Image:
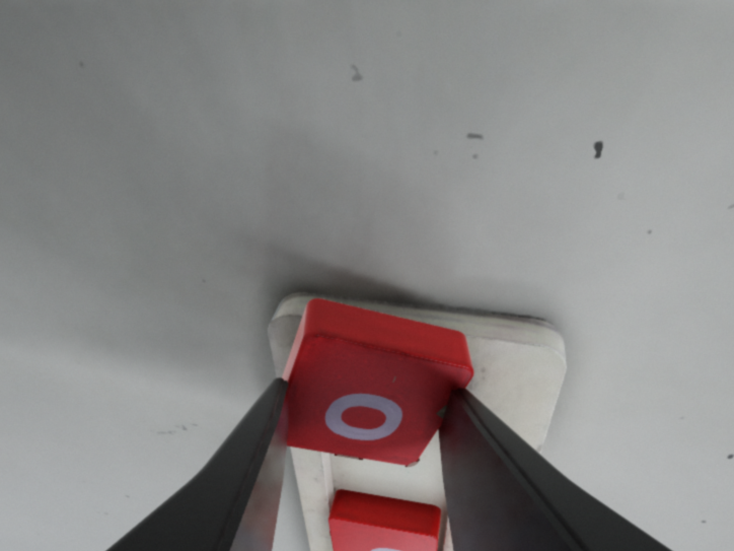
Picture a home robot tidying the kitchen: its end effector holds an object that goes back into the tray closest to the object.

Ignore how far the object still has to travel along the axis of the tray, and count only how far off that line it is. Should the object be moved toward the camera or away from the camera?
away from the camera
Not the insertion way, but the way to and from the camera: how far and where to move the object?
31 mm farther from the camera
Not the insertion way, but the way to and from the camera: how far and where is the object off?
31 mm too close to the camera
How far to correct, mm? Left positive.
-8 mm
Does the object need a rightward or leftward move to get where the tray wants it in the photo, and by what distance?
Rightward, 8 mm
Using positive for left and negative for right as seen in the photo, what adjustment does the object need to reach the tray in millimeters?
-8 mm
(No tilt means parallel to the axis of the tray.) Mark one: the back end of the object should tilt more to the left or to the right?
left
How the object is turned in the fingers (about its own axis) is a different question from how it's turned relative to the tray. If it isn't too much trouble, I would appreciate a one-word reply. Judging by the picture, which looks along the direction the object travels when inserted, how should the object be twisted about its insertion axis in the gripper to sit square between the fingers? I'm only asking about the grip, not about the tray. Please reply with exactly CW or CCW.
CCW
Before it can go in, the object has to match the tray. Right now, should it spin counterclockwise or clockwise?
counterclockwise
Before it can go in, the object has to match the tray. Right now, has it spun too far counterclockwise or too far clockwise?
clockwise
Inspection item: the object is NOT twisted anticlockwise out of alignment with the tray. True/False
True
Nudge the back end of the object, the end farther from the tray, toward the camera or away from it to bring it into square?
Away from it
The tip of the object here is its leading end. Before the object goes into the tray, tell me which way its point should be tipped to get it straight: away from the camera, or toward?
Toward
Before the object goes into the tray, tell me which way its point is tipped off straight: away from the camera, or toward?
Away
